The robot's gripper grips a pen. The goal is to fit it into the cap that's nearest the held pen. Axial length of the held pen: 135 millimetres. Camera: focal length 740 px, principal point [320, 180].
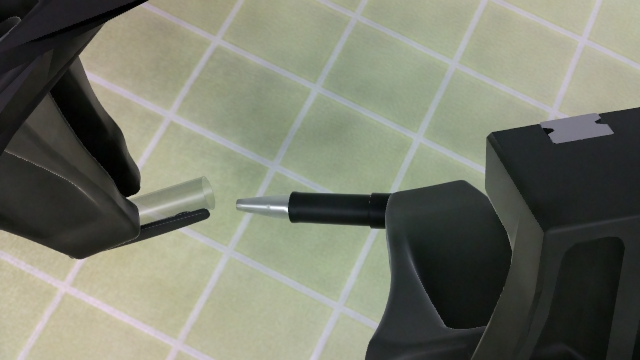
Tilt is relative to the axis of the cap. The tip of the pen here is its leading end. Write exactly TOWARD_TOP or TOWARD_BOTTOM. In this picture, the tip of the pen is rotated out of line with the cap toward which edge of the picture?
TOWARD_TOP
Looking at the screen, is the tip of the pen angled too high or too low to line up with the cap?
Too high
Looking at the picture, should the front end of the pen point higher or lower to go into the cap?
lower
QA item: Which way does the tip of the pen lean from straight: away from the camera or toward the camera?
The tip leans 7° away from the camera.
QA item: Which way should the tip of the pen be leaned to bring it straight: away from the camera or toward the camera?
The tip should be leaned 7° toward the camera.
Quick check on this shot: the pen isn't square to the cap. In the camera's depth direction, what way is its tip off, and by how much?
Away from the camera, 7°
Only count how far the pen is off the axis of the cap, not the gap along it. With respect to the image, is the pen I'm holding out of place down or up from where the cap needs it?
down
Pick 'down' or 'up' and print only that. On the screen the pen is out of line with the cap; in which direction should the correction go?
up
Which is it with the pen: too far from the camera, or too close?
Too close to the camera, 3.1 mm.
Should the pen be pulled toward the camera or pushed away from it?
pushed
